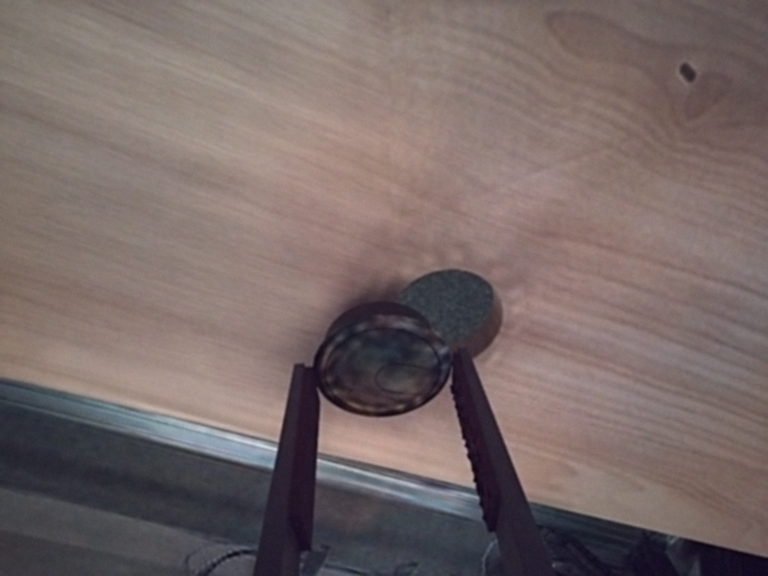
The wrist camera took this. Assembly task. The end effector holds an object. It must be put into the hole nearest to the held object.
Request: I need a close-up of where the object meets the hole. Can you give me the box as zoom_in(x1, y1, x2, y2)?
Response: zoom_in(210, 160, 570, 520)
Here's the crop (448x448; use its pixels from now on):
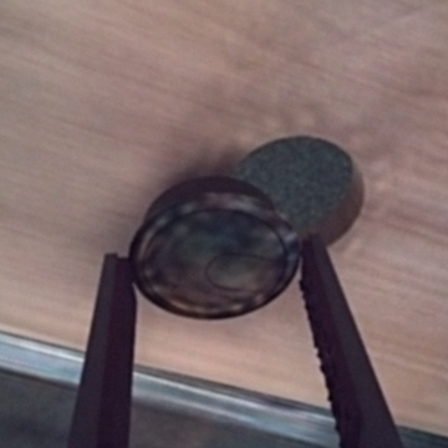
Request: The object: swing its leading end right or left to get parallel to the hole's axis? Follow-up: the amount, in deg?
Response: 0°
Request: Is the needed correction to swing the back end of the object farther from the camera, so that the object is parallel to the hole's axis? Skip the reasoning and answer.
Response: No
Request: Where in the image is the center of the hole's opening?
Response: (294, 200)
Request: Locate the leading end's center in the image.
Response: (211, 231)
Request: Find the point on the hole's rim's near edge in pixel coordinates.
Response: (285, 137)
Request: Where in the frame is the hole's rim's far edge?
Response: (301, 256)
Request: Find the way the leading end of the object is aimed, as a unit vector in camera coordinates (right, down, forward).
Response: [-0.06, -0.56, 0.82]
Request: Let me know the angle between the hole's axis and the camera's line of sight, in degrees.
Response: 33°
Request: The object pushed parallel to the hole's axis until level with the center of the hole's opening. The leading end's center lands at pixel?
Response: (210, 214)
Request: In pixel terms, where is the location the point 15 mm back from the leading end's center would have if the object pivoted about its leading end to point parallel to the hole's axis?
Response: (213, 262)
